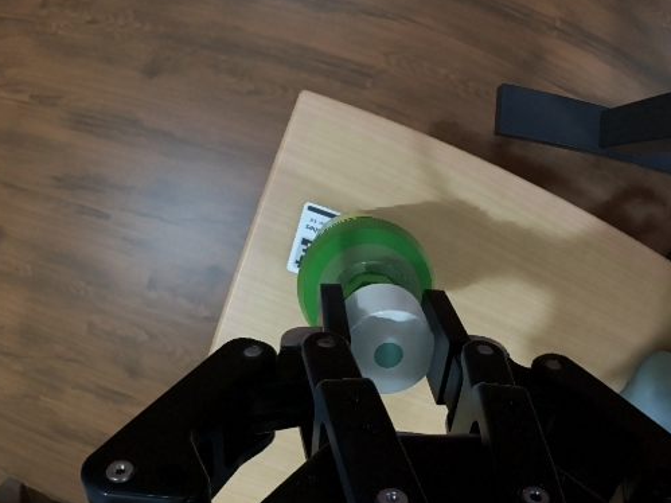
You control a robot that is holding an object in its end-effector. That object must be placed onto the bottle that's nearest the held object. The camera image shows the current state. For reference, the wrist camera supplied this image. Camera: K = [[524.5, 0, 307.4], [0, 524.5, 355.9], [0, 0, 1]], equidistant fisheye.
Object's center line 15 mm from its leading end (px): [385, 345]
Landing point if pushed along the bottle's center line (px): [376, 314]
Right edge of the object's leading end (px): [422, 322]
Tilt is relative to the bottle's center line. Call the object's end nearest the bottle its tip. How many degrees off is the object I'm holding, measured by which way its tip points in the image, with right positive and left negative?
-4°
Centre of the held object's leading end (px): [379, 323]
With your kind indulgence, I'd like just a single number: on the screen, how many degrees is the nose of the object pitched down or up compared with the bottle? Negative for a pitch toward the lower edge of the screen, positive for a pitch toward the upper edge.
+15°
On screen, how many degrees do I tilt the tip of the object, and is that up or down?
15°, down
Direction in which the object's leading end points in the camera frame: [-0.02, -0.53, 0.85]
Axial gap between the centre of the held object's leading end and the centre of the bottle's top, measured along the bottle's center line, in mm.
Can't tell exactly from nearly end-on: probably 0 to 17 mm. A side view would settle it.
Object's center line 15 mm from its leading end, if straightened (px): [383, 334]
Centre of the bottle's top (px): [375, 313]
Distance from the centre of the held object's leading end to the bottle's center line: 0.6 mm
